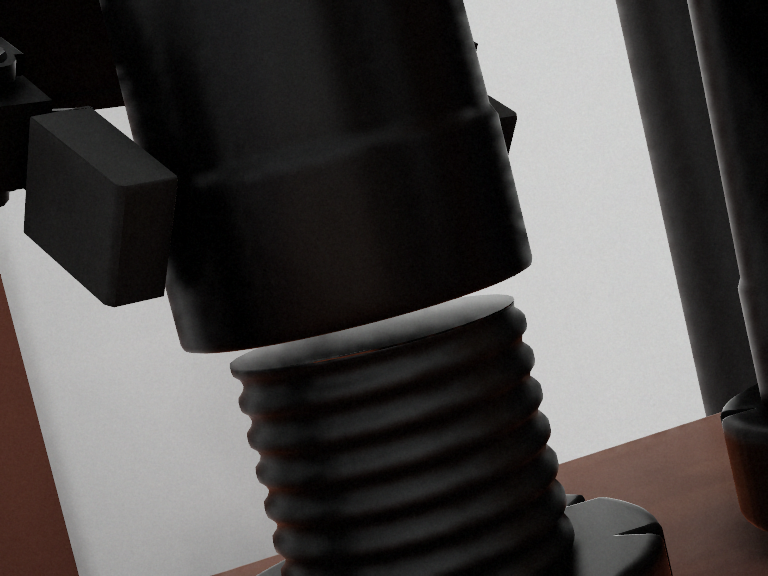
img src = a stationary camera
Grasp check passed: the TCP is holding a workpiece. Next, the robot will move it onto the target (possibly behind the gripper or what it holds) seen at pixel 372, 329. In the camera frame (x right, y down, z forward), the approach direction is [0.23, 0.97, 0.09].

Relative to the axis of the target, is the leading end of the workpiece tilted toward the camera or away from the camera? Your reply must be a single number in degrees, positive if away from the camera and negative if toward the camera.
0
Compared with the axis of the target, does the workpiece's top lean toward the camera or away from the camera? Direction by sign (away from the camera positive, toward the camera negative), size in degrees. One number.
0
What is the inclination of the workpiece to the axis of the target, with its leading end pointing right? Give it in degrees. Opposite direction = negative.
1
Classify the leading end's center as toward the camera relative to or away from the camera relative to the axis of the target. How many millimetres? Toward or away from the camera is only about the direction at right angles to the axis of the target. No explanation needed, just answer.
away, 2.0 mm
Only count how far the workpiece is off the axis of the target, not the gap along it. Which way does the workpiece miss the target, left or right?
left
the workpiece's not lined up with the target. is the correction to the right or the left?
to the right
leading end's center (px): x=358, y=305
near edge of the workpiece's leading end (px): x=362, y=326
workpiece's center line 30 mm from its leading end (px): x=296, y=60
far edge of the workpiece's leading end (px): x=354, y=289
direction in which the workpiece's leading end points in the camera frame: [0.24, 0.97, 0.10]
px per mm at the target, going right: 8.4
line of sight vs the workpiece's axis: 84°
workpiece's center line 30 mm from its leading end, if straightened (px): x=299, y=59
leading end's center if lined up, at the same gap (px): x=366, y=305
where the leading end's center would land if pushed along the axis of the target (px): x=363, y=329
